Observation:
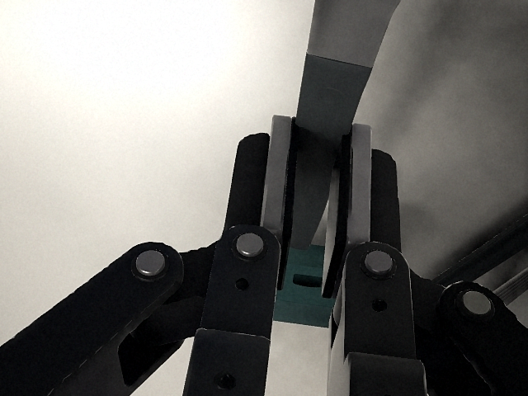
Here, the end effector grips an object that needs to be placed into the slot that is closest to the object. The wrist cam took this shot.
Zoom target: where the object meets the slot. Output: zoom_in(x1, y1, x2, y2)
zoom_in(230, 200, 340, 310)
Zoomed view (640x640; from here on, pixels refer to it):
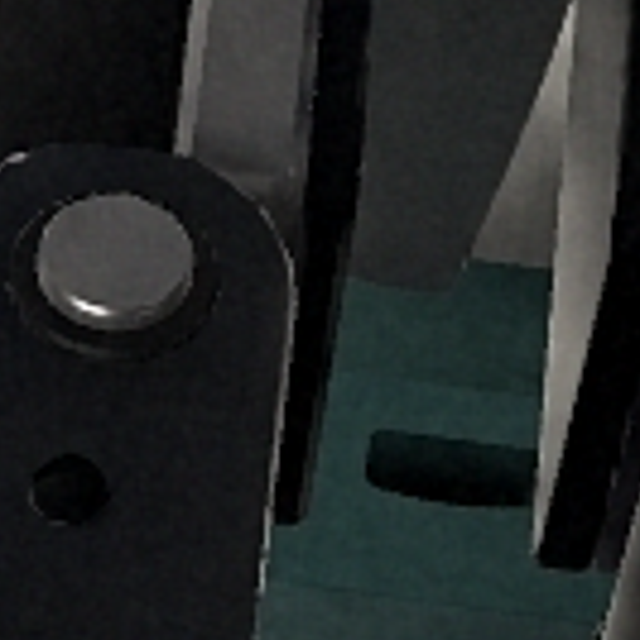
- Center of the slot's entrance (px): [455, 472]
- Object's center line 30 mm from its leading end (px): [423, 84]
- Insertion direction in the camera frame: [-0.03, 0.39, 0.92]
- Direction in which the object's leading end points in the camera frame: [-0.04, 0.39, 0.92]
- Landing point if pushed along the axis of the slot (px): [355, 361]
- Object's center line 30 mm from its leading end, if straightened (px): [420, 84]
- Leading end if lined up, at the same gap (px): [486, 382]
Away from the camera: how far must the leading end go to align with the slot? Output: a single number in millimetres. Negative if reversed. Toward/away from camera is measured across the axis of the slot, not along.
-5.4
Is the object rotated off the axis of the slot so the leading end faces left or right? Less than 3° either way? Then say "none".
none
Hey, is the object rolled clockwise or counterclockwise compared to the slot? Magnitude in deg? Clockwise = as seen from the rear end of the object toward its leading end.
Clockwise, 6°
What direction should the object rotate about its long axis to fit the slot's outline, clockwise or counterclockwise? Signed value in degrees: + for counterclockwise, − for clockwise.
+6
